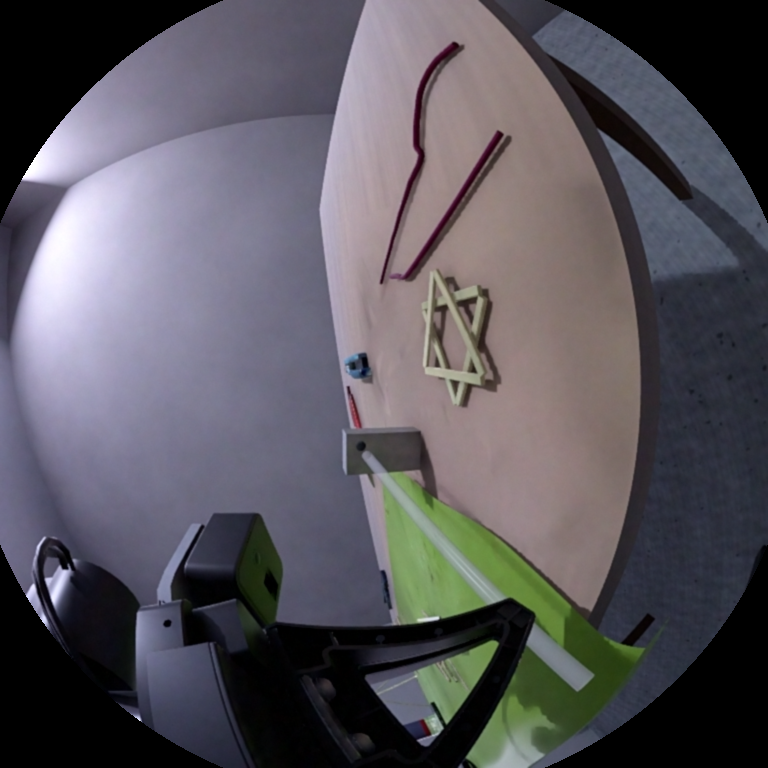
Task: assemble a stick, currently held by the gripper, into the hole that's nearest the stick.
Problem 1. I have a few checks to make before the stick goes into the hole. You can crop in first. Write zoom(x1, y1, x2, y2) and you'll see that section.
zoom(310, 410, 410, 510)
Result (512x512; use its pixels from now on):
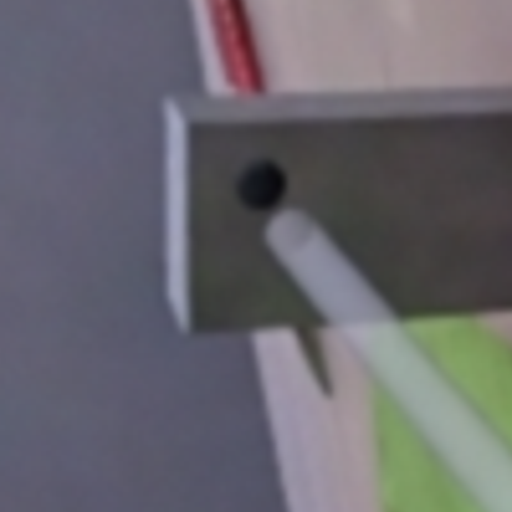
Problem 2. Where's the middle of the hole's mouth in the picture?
(261, 185)
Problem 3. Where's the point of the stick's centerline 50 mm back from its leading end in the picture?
(428, 397)
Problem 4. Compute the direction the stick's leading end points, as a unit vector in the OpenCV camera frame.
[-0.38, -0.19, 0.90]
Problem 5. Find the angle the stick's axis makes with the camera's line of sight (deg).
31.6 degrees
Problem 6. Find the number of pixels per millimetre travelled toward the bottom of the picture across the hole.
6.3
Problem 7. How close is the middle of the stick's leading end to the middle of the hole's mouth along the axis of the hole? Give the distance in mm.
Unclear at this size: probably 0 to 17 mm. A closer look would settle it.
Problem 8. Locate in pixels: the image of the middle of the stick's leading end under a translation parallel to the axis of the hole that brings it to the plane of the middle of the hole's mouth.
(280, 217)
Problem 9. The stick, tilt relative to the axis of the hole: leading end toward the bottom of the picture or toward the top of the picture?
up
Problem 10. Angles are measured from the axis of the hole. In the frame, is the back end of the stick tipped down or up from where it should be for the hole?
down
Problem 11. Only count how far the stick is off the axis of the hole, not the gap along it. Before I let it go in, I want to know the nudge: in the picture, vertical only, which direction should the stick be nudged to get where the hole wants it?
Up
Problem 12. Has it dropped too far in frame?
Yes
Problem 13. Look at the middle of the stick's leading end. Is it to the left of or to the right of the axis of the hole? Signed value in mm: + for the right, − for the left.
3
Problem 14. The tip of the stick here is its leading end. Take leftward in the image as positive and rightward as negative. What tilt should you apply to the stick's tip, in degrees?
-7.4°
